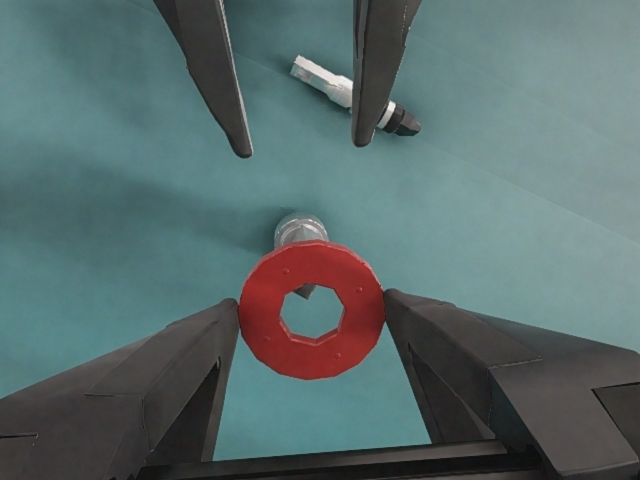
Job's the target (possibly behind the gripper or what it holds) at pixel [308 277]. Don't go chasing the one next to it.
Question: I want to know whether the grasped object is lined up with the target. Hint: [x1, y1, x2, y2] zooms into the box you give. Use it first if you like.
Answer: [210, 180, 400, 370]
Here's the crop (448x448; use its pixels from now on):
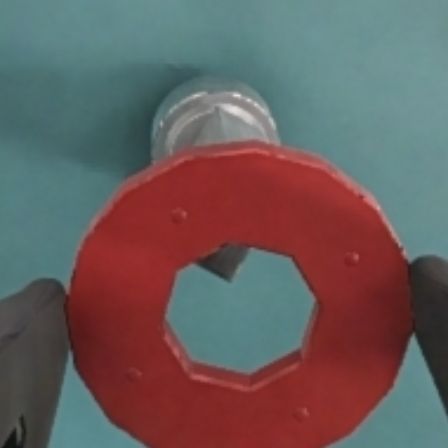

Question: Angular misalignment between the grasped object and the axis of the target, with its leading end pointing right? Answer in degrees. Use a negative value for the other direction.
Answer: 2

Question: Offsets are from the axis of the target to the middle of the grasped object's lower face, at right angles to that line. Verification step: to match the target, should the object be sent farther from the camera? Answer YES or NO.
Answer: NO

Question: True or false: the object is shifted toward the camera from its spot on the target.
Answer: False

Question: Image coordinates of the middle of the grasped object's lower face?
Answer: (239, 302)

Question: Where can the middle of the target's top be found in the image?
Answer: (231, 228)

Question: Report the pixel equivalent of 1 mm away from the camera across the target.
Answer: 7.0

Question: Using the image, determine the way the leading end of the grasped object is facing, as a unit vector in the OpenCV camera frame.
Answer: [-0.05, -0.28, 0.96]

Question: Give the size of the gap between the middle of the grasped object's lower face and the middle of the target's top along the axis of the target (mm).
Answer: 12.3 mm

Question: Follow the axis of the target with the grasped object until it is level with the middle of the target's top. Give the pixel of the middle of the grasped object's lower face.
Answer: (233, 269)
